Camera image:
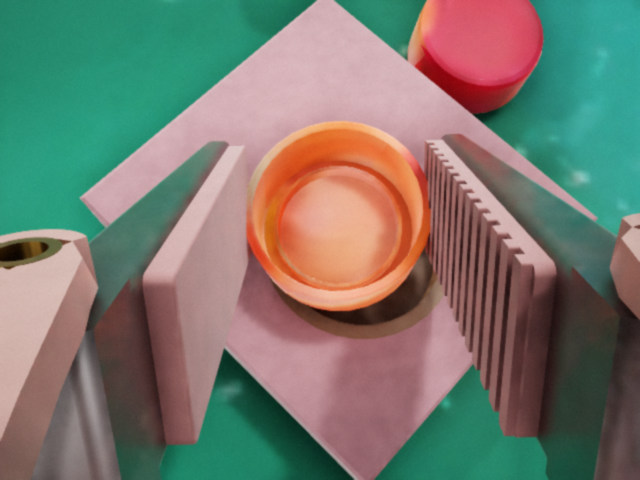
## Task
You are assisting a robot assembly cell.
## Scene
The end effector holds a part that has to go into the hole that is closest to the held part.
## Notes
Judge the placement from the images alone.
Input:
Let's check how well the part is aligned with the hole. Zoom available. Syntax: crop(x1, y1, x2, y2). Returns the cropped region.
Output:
crop(140, 90, 480, 430)
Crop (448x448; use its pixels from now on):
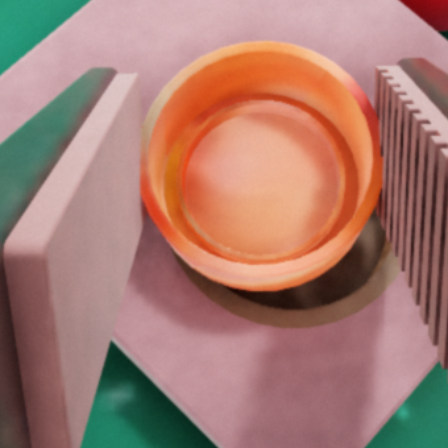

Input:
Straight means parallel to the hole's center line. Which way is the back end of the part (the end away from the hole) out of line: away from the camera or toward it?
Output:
Toward it

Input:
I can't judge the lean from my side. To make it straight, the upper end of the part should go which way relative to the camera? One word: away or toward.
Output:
away

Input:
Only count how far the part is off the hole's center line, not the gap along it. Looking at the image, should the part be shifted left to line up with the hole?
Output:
No

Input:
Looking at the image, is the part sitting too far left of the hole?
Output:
Yes

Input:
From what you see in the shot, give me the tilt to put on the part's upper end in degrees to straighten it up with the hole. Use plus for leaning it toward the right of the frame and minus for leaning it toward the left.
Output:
3°

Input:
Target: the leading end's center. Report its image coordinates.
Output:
(260, 185)

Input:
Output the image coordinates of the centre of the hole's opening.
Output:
(290, 198)

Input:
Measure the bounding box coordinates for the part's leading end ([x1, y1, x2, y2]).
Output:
[152, 87, 368, 292]

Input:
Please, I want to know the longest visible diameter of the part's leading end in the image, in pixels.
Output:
216

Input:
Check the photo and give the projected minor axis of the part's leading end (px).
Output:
204

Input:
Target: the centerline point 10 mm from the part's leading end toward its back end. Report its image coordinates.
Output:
(262, 163)

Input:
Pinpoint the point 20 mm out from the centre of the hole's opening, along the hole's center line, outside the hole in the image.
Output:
(308, 150)

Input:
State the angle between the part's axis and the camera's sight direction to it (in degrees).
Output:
18

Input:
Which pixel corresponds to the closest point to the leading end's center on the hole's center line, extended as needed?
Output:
(293, 192)

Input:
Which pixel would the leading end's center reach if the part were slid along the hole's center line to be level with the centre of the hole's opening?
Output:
(259, 191)

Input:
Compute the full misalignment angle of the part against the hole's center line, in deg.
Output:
3
